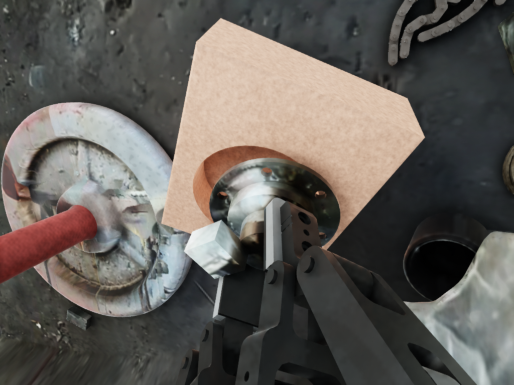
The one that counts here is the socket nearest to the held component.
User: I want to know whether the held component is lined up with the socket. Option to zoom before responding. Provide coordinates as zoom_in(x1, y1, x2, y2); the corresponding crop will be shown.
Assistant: zoom_in(130, 20, 410, 300)
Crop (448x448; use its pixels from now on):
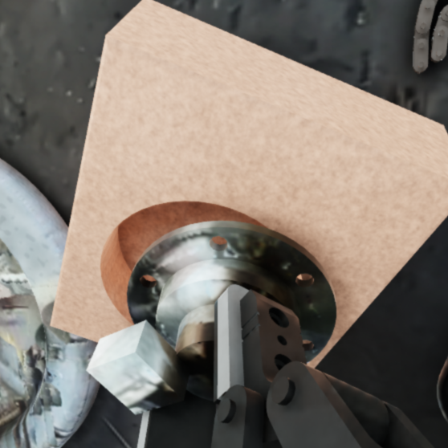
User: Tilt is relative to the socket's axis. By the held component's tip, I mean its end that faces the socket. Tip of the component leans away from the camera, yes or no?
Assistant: Yes
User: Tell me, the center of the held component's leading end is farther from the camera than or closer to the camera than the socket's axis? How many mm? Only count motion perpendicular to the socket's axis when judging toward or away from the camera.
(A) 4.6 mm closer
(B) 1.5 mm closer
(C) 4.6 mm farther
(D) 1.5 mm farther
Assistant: A
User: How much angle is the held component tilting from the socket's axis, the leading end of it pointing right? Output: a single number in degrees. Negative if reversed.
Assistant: -0.4
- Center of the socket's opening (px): (199, 287)
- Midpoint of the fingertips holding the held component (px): (215, 357)
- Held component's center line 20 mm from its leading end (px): (222, 349)
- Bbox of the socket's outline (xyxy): [101, 201, 302, 353]
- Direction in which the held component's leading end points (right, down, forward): [0.15, -0.63, 0.76]
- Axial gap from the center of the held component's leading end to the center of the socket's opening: 10.3 mm
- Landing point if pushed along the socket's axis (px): (233, 285)
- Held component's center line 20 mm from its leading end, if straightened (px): (222, 350)
